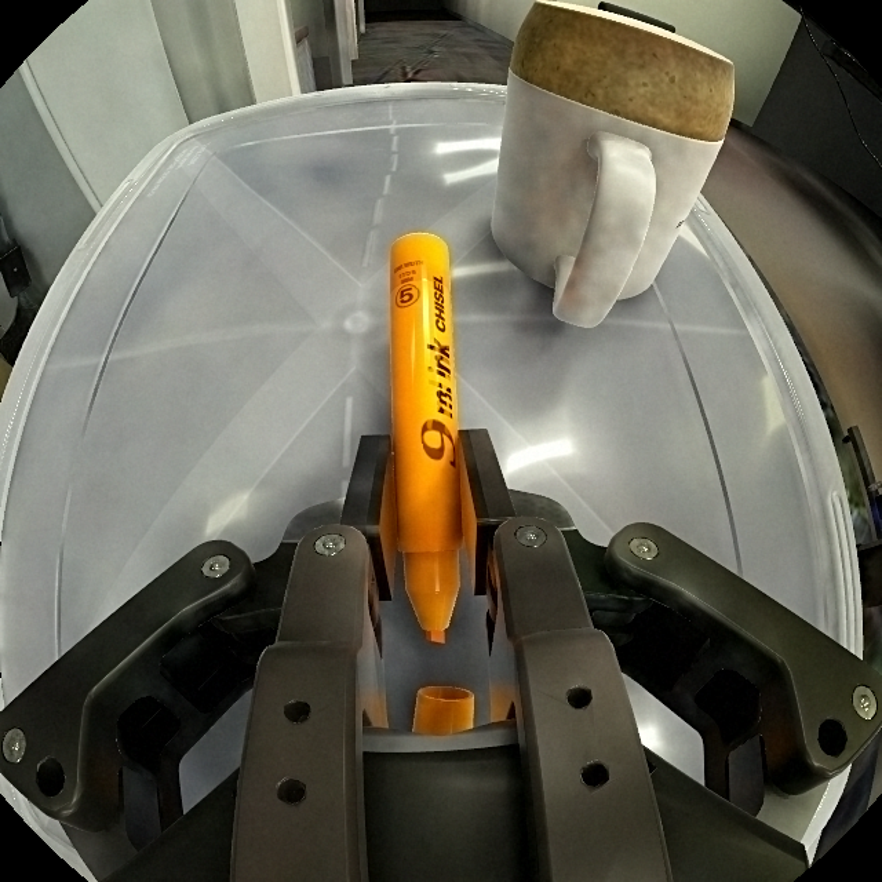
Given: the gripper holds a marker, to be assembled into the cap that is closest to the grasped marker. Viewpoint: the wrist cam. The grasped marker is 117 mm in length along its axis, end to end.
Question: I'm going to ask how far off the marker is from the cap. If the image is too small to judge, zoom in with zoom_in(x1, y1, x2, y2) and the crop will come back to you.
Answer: zoom_in(290, 460, 560, 730)
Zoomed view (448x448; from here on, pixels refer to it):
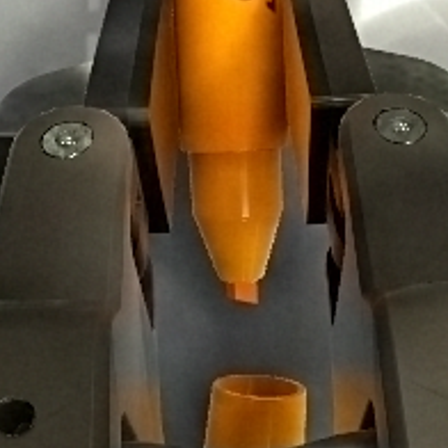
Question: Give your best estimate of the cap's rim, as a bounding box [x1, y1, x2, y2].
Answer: [219, 375, 299, 397]
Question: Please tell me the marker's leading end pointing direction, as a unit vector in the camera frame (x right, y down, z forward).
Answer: [0.05, 0.98, -0.19]
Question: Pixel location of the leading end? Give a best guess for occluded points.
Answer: (245, 305)
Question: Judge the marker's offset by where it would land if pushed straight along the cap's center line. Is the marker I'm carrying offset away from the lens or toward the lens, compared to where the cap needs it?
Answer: It's offset toward the lens.
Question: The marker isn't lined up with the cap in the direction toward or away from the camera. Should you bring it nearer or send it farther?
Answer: Farther
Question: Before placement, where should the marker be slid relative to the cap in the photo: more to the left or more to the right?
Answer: It should be slid more to the right.
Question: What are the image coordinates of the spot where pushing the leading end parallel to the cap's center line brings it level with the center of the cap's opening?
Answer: (238, 397)
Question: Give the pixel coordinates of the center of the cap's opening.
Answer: (259, 386)
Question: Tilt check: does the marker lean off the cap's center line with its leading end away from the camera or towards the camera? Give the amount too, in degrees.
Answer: 10° away
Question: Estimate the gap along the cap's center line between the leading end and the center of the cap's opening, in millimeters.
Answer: 16.0
